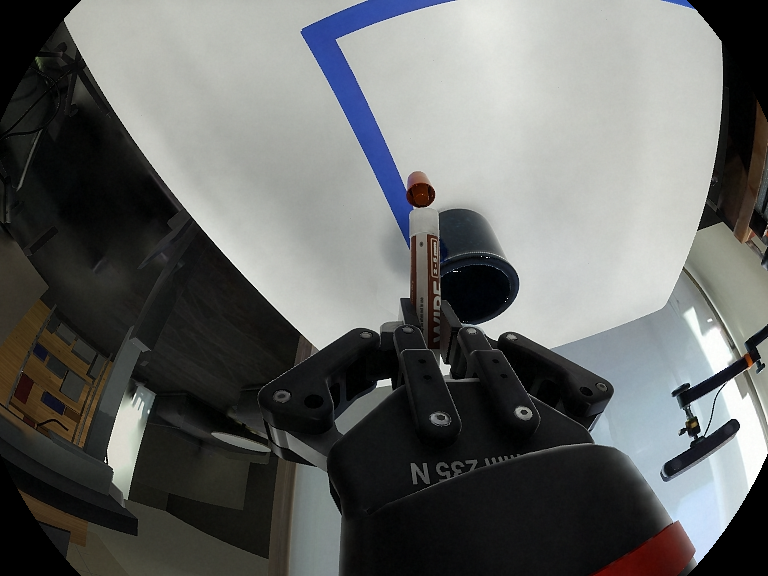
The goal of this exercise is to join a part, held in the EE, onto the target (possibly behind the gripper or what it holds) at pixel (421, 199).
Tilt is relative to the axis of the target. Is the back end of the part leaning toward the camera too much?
No
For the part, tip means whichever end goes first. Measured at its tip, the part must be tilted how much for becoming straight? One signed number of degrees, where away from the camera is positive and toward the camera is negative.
+31°
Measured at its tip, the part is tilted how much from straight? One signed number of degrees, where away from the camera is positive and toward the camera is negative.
-31°
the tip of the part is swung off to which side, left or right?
right
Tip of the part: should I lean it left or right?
Left.
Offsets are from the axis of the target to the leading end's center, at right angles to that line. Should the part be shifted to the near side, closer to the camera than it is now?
Yes
